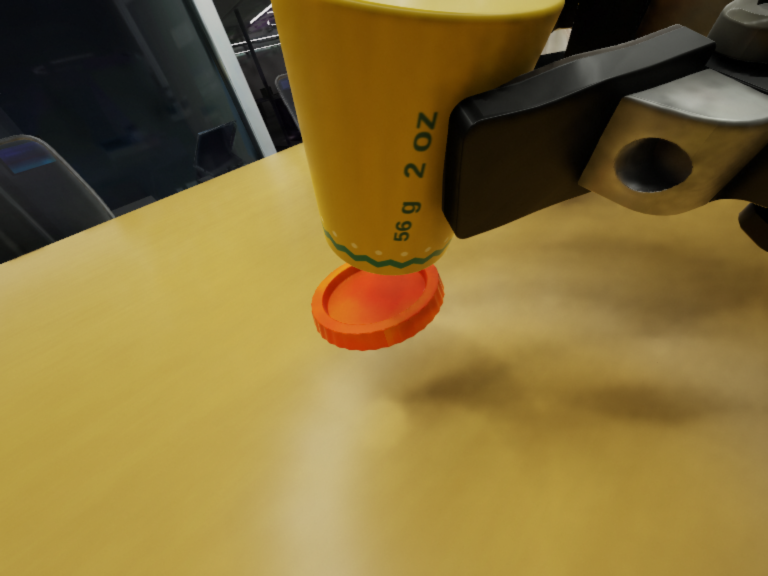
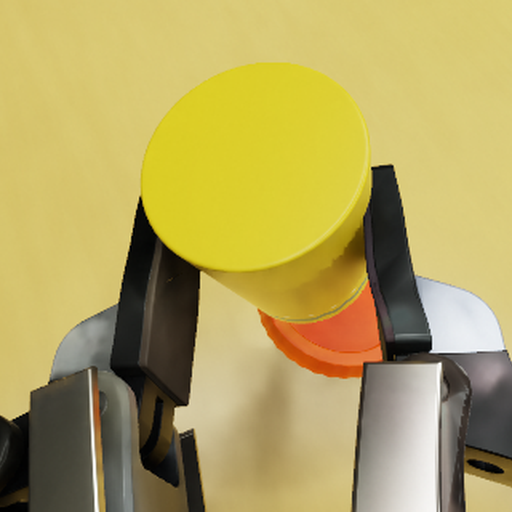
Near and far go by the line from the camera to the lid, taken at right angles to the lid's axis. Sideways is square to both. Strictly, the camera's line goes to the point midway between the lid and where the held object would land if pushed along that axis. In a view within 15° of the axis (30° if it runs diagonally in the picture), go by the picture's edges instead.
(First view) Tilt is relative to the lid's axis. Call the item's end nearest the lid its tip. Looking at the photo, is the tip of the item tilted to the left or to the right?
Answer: To the left.

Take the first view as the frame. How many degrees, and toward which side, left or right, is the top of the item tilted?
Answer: 14 degrees, right

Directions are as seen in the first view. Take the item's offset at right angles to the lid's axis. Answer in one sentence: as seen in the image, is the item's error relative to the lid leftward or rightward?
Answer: Its error is rightward.

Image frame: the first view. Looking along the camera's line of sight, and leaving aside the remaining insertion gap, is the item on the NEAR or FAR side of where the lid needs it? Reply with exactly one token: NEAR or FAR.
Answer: NEAR

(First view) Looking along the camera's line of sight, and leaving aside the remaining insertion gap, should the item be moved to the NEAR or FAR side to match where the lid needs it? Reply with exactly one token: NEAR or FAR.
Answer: FAR

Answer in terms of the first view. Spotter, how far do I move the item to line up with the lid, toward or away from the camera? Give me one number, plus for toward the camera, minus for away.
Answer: -15.2 mm

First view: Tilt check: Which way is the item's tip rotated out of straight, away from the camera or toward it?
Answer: The tip is rotated 20° away from the camera.

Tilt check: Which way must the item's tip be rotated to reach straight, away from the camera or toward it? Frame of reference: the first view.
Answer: The tip must be rotated 20° toward the camera.

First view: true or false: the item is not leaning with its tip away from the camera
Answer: false
